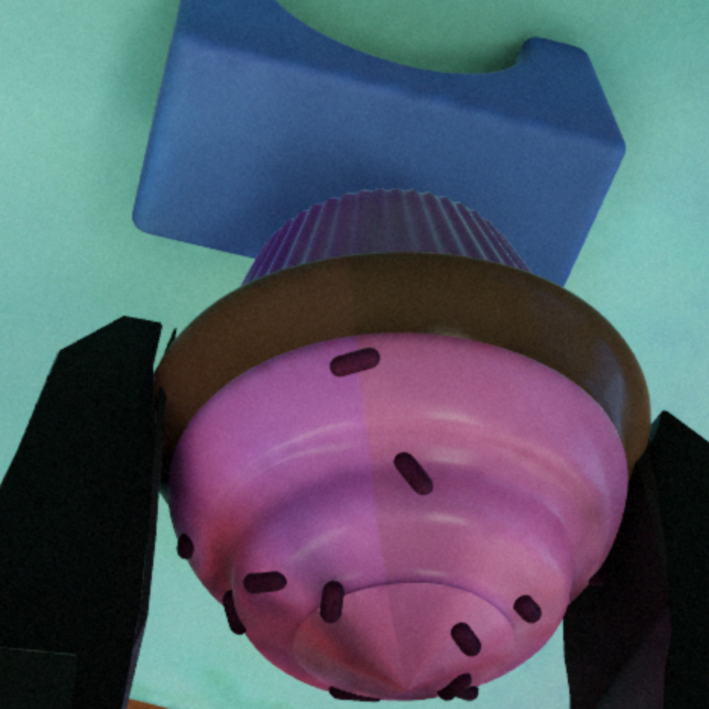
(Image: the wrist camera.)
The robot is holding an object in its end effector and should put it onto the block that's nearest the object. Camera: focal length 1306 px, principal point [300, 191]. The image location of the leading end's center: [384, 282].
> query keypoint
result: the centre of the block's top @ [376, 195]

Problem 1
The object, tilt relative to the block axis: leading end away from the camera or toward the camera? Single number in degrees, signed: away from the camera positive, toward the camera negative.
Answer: -8
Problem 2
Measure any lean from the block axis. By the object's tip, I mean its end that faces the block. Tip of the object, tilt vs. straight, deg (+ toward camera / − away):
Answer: 8°
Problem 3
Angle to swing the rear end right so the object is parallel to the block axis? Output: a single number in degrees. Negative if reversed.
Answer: 0
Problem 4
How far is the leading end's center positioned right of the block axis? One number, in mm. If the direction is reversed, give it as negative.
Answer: 0.4
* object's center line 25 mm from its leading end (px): [394, 454]
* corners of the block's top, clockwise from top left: [182, 38], [631, 149], [547, 332], [134, 238]
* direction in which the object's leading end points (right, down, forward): [0.01, -0.65, 0.76]
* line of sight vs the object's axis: 44°
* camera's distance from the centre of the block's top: 16.8 cm
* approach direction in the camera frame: [0.02, -0.53, 0.85]
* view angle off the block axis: 32°
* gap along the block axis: 18.7 mm
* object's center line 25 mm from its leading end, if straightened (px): [392, 429]
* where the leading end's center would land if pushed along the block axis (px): [380, 196]
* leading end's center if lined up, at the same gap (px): [380, 280]
